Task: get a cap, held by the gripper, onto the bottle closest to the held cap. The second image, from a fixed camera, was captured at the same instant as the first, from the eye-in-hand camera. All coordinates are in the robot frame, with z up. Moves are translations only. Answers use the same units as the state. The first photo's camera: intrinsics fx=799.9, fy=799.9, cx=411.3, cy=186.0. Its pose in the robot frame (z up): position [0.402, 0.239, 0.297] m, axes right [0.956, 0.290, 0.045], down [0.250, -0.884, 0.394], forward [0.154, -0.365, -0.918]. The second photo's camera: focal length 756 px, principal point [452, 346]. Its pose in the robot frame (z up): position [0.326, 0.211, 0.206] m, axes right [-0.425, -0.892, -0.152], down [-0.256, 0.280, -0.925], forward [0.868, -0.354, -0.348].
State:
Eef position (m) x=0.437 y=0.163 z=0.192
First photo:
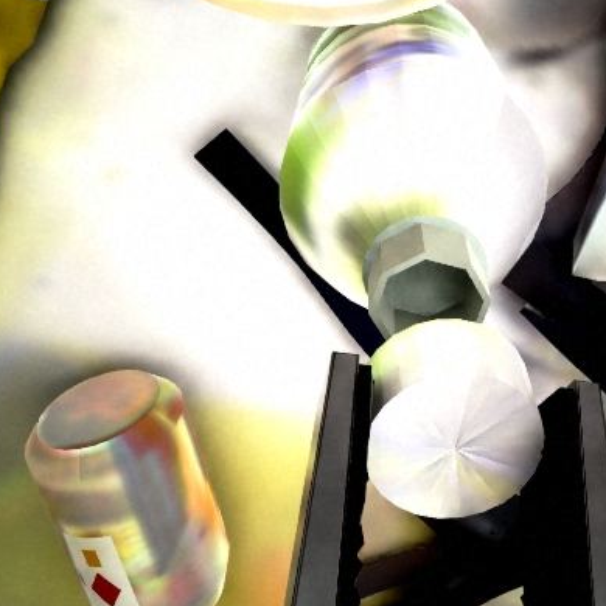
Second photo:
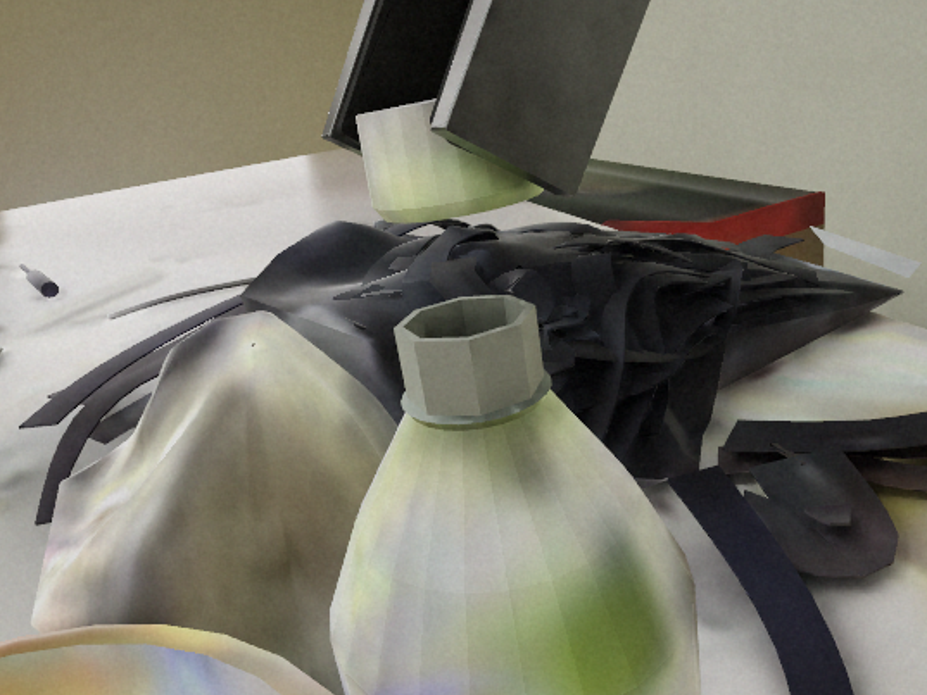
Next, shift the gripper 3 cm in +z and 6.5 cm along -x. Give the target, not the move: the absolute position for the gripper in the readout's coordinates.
x=0.372 y=0.163 z=0.222
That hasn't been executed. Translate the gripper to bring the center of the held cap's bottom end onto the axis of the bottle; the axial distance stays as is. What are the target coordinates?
x=0.435 y=0.167 z=0.192
